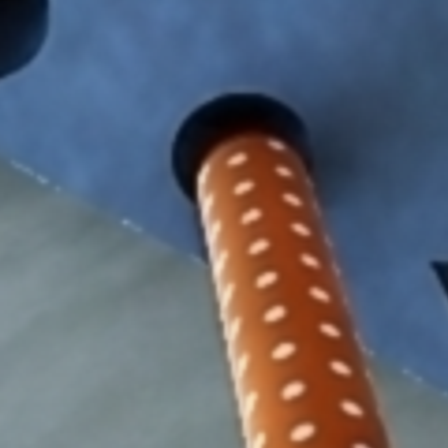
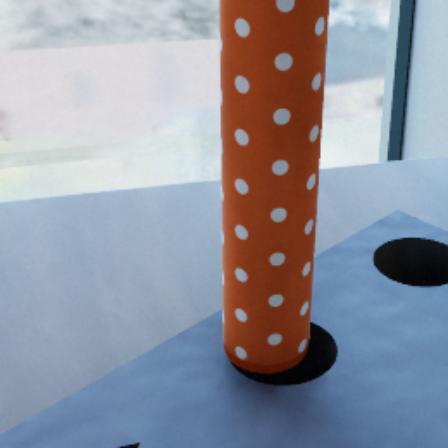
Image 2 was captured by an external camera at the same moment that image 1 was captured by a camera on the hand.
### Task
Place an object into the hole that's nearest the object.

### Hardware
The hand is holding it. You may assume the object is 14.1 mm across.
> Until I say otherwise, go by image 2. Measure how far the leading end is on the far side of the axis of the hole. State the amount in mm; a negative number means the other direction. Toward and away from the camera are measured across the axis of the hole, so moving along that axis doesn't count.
0
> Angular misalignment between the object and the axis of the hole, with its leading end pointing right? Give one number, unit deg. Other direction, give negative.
-1
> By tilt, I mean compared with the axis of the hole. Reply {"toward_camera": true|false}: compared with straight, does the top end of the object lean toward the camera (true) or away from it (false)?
{"toward_camera": true}
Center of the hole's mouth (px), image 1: (242, 157)
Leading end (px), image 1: (251, 179)
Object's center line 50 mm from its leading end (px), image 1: (303, 386)
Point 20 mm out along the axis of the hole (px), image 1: (252, 234)
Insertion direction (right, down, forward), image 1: [0.04, -0.60, 0.80]
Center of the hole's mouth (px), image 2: (283, 349)
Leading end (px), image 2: (266, 346)
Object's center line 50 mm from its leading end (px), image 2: (273, 63)
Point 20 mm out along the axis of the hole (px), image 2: (284, 247)
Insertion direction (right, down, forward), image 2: [-0.05, 0.86, 0.51]
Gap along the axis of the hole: 1 mm
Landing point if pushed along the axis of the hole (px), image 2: (266, 351)
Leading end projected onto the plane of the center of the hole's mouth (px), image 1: (250, 175)
